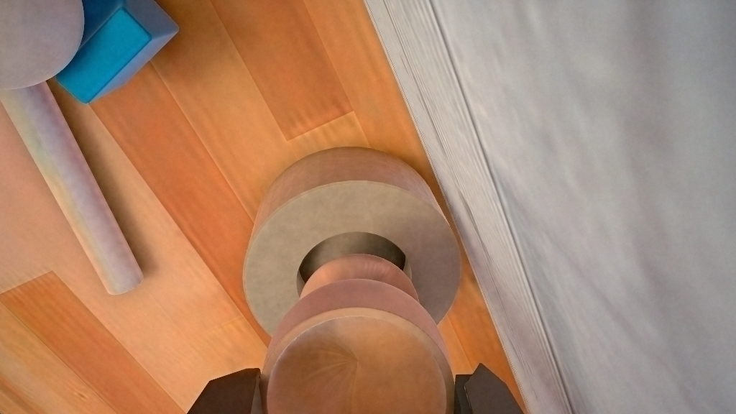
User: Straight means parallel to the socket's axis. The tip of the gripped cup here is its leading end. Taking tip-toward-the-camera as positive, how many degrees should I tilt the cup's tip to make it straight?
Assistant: 18 degrees
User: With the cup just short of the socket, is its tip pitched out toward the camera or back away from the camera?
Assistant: Back away from the camera
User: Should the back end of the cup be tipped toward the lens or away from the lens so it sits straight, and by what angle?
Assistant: Away from the lens, 18°
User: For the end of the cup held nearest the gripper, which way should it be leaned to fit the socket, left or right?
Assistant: right
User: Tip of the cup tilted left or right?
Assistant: Right
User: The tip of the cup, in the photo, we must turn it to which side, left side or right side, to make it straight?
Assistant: left
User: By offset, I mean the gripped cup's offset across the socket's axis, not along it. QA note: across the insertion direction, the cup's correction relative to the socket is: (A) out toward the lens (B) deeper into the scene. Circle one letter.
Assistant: A
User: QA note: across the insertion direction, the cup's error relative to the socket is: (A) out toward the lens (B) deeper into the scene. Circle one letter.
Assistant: B
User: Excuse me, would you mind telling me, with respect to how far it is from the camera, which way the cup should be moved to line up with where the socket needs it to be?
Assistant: Nearer the camera
